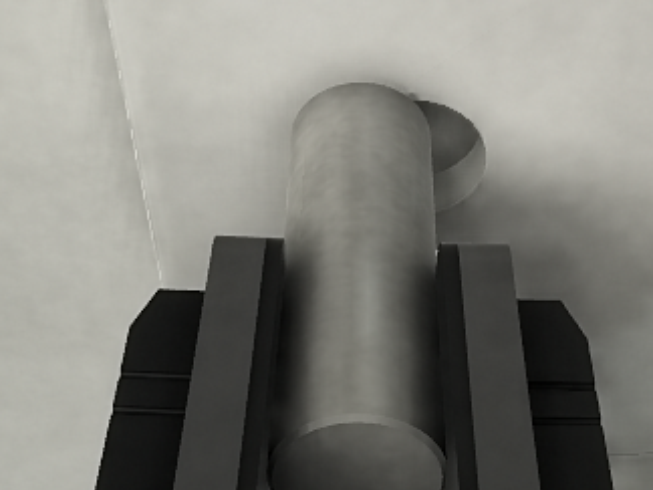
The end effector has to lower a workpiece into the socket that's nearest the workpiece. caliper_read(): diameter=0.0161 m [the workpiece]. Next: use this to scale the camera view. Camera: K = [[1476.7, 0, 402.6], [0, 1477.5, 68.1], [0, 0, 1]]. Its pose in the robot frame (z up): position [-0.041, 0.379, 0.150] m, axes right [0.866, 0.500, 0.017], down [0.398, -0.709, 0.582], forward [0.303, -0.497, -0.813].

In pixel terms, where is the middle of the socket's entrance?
(412, 160)
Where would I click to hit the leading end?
(360, 136)
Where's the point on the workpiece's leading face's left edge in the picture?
(291, 137)
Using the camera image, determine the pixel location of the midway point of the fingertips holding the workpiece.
(358, 355)
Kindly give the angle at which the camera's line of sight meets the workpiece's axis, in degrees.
37.9
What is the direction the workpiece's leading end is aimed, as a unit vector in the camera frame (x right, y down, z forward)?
[-0.02, -0.58, 0.82]
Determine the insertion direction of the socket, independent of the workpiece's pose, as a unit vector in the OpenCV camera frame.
[-0.02, -0.58, 0.81]
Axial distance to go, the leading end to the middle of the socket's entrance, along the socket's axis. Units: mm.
0.9 mm
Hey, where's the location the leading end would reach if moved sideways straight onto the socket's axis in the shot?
(413, 164)
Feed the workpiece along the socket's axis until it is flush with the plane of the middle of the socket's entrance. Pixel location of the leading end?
(360, 131)
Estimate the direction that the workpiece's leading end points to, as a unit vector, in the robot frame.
[0.00, 0.00, -1.00]
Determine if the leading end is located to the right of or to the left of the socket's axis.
left
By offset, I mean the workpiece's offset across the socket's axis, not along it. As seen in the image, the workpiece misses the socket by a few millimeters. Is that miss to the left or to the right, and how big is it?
To the left, 6.1 mm
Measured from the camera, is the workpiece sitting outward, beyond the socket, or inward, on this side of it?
Inward
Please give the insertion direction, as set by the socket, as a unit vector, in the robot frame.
[0.00, 0.00, -1.00]
